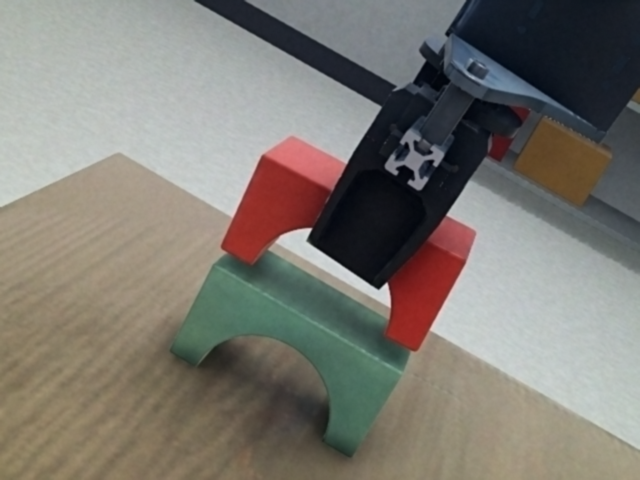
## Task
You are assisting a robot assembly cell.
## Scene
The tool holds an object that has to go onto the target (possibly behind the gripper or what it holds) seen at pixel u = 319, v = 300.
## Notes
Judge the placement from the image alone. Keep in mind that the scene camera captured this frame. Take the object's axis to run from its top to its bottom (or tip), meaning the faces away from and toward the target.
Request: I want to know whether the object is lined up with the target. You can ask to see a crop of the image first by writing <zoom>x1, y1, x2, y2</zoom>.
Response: <zoom>190, 100, 550, 460</zoom>
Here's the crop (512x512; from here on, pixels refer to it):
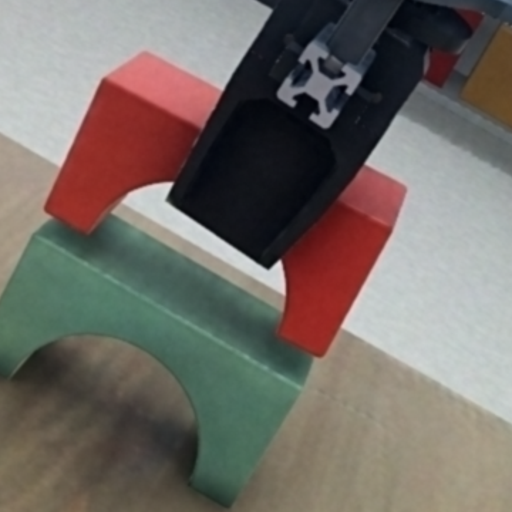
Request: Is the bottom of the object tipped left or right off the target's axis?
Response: right
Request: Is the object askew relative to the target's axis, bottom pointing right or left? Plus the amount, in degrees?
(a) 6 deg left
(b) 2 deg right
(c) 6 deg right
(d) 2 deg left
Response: b
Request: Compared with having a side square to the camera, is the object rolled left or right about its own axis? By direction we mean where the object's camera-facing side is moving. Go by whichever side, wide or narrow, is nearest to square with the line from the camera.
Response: left
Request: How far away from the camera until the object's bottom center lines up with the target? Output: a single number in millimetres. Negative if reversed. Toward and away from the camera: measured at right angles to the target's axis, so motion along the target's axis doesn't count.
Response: 0.1
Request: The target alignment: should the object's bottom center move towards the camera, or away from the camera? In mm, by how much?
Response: 0.1 mm away
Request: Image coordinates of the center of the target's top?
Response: (184, 285)
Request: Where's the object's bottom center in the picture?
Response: (197, 262)
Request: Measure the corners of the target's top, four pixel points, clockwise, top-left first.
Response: (30, 231), (76, 191), (325, 335), (304, 390)
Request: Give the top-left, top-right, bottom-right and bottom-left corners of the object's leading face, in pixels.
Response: (40, 211), (85, 173), (342, 308), (321, 361)
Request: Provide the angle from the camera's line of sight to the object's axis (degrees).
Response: 68
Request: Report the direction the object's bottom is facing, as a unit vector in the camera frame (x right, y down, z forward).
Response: [-0.41, 0.85, 0.34]
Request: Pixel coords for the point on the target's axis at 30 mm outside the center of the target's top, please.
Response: (255, 158)
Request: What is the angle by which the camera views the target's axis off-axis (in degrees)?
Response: 68
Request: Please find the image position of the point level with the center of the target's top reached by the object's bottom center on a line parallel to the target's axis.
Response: (184, 285)
